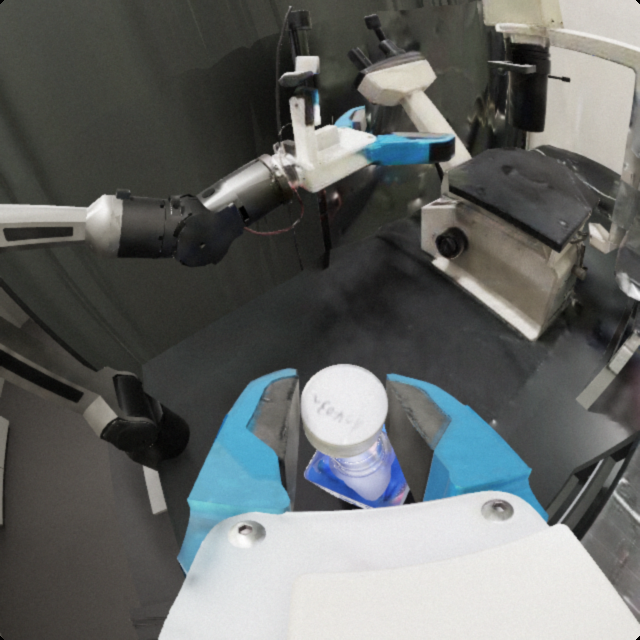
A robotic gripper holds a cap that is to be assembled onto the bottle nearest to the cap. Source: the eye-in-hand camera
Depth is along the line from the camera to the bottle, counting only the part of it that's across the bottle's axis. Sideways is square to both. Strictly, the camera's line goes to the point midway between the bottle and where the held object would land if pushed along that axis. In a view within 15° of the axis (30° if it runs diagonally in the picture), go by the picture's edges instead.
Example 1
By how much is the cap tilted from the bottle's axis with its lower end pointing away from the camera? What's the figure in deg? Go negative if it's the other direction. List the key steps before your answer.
Lower end at (343, 418)
20 mm back along its center line: (343, 405)
If it were straight, that would be at (335, 403)
The difference has a component of 5.2 px towards the camera
At about 2.0 px/mm, that's 5.2 / 2.0 = 2.6 mm
Its rear end leans asin(2.6 / 20) = 7° that way, so its lower end points away from the camera
So: 7
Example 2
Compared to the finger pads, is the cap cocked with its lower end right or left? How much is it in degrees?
0°
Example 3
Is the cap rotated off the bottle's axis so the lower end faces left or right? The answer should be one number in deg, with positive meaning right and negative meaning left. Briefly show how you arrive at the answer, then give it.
Lower end at (343, 418)
20 mm back along its center line: (343, 405)
If it were straight, that would be at (335, 403)
The difference has a component of 6.7 px right
At about 2.25 px/mm, that's 6.7 / 2.25 = 3.0 mm
Its rear end leans asin(3.0 / 20) = 9° that way, so its lower end points left
So: -9
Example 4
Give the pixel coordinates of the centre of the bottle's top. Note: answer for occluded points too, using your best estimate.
(352, 438)
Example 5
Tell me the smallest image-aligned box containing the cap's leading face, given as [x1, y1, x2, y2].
[302, 382, 383, 458]
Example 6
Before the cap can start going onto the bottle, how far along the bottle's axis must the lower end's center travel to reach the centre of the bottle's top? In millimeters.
33.4 mm
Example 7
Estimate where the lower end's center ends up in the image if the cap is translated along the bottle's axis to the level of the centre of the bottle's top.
(352, 438)
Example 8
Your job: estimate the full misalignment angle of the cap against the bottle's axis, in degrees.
11
